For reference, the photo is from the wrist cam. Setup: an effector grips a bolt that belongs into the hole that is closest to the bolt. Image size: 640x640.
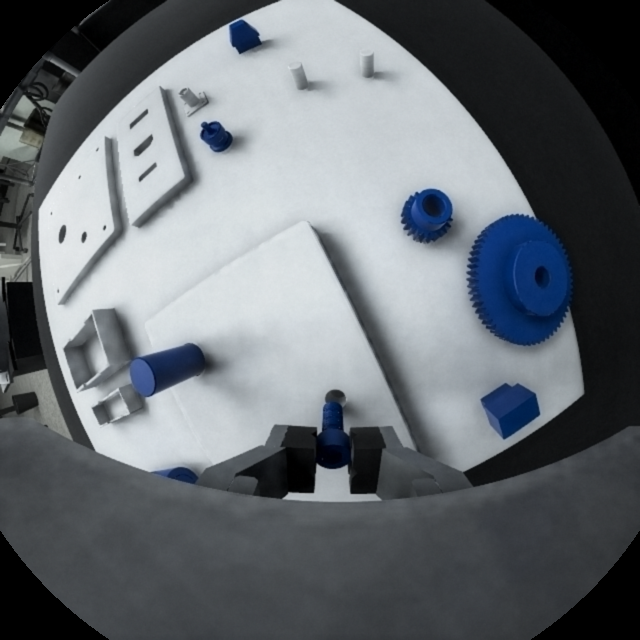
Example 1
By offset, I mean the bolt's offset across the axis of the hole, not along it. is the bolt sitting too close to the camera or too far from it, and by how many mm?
too far from the camera, 3 mm
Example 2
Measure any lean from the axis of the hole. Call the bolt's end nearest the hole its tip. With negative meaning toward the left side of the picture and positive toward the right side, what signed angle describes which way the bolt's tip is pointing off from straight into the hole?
-10°
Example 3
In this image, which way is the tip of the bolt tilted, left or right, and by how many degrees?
Left, 10 degrees
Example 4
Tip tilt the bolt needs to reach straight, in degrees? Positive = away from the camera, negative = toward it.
+10°
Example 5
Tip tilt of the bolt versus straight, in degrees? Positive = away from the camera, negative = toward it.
-10°
